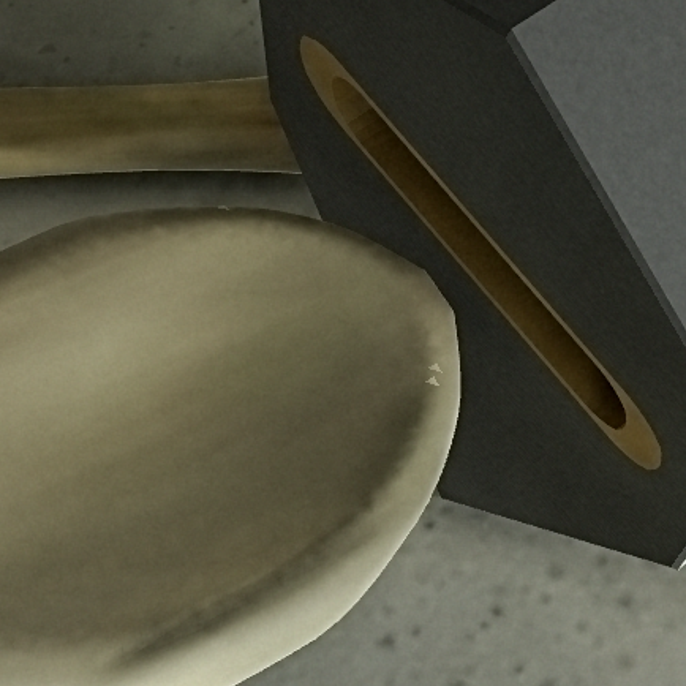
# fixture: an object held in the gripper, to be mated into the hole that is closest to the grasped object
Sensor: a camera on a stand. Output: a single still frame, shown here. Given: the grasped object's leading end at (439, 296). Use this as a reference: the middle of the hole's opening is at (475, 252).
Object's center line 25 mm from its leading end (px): (251, 393)
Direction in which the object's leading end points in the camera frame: [0.76, -0.45, 0.47]
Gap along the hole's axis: 6.5 mm
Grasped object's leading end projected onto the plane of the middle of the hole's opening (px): (482, 266)
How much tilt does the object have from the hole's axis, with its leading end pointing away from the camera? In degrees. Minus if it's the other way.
5
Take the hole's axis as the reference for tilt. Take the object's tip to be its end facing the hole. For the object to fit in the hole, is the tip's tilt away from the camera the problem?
Yes
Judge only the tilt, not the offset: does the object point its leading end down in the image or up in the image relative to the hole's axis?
Down
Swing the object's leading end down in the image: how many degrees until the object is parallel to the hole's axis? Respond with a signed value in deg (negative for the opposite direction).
-7
